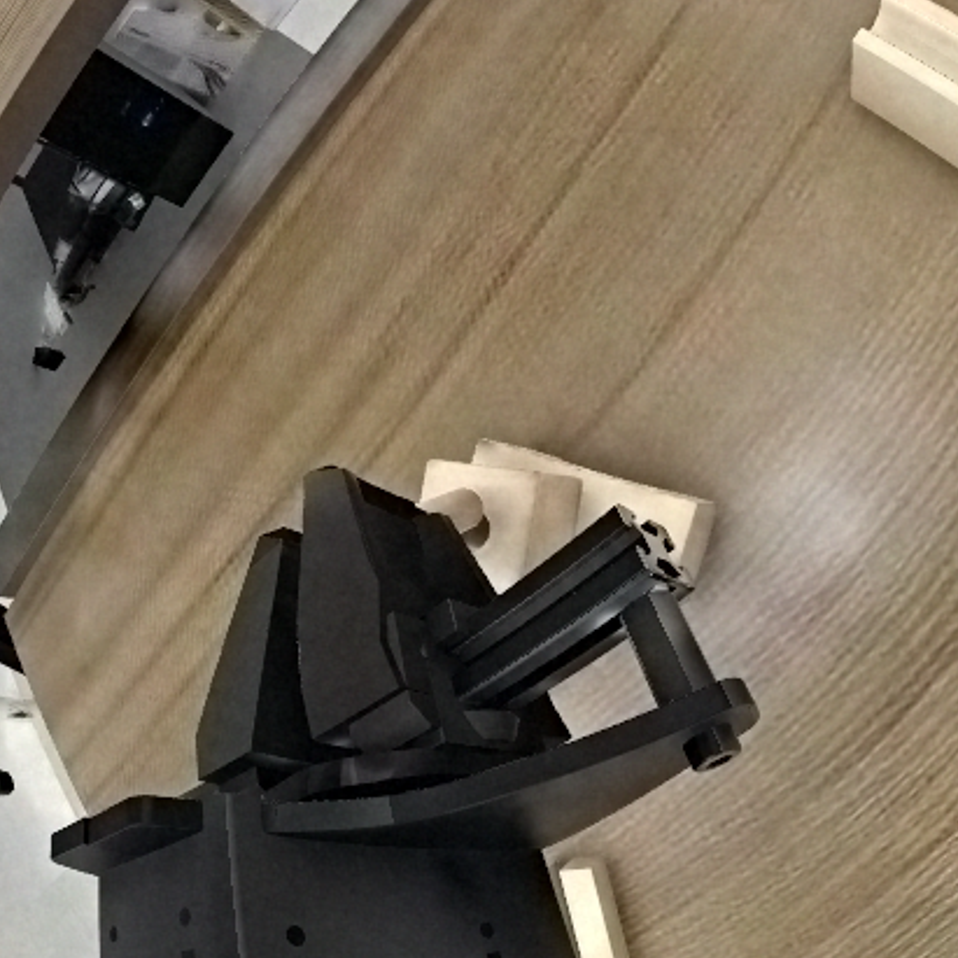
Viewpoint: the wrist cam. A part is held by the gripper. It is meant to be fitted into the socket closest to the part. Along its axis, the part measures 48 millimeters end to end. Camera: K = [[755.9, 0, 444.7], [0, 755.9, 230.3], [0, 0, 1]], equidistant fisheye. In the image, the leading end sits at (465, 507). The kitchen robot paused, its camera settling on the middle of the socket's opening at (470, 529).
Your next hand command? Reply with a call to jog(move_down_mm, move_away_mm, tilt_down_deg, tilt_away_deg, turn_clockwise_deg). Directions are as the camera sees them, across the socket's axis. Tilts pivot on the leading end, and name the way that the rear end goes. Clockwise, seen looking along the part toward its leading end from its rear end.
jog(4.8, 1.5, -13, 4, 0)
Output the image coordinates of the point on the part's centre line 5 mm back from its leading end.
(455, 512)
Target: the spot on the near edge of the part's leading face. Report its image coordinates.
(484, 508)
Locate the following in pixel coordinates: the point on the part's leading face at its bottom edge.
(466, 528)
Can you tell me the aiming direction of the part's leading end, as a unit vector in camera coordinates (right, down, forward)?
[0.45, 0.14, 0.88]
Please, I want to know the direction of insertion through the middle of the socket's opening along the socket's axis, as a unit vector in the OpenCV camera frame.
[0.51, 0.34, 0.79]
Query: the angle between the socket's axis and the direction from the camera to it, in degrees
29 degrees
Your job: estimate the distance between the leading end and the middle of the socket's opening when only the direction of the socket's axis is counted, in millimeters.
6 mm
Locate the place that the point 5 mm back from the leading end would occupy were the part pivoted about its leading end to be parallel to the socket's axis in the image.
(453, 507)
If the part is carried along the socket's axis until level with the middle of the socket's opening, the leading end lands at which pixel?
(477, 508)
